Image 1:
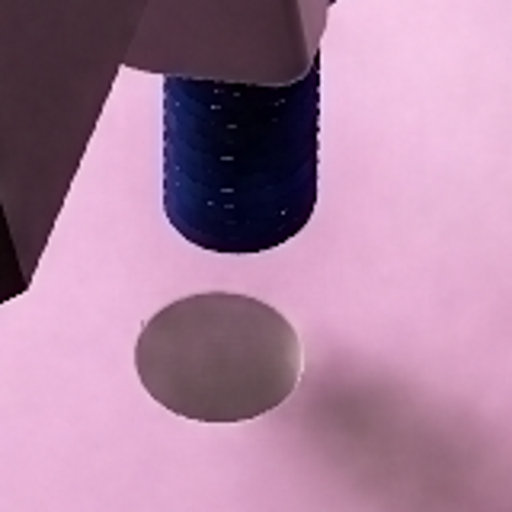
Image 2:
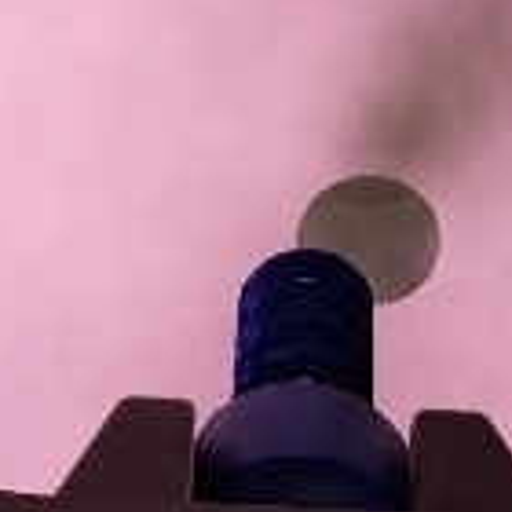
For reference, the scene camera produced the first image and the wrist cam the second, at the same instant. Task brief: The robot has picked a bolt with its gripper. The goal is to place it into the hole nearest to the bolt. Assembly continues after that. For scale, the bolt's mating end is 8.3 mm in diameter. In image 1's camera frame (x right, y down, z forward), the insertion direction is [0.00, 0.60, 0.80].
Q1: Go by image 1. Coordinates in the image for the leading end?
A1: (240, 201)

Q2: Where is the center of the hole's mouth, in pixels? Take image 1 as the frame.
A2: (219, 356)

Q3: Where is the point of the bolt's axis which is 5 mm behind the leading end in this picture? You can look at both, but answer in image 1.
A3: (241, 140)

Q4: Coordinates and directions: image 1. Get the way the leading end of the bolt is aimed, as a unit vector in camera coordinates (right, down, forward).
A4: [0.00, 0.61, 0.79]

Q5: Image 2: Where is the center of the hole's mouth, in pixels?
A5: (369, 241)

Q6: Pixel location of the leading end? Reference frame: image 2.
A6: (305, 303)

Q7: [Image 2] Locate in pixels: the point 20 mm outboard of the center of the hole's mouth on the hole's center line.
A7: (370, 399)

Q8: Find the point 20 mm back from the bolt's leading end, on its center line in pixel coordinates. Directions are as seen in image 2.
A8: (296, 474)

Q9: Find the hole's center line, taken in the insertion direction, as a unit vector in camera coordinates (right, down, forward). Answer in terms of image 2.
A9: [0.01, -0.38, 0.93]

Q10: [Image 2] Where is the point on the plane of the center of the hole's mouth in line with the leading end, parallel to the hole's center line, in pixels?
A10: (307, 240)

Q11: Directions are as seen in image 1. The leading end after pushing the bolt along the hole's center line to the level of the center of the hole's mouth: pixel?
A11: (238, 303)

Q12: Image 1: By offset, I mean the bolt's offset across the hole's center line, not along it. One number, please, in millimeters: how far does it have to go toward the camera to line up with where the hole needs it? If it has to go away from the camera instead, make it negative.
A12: +3.8 mm

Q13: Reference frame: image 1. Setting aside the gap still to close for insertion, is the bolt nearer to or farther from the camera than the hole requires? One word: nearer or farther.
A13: farther

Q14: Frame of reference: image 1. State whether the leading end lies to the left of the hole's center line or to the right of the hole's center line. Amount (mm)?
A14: right, 1.0 mm

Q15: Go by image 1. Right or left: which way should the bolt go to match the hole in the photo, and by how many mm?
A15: Left, 1.0 mm

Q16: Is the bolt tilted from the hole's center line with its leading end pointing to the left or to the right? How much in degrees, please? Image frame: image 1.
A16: 0°
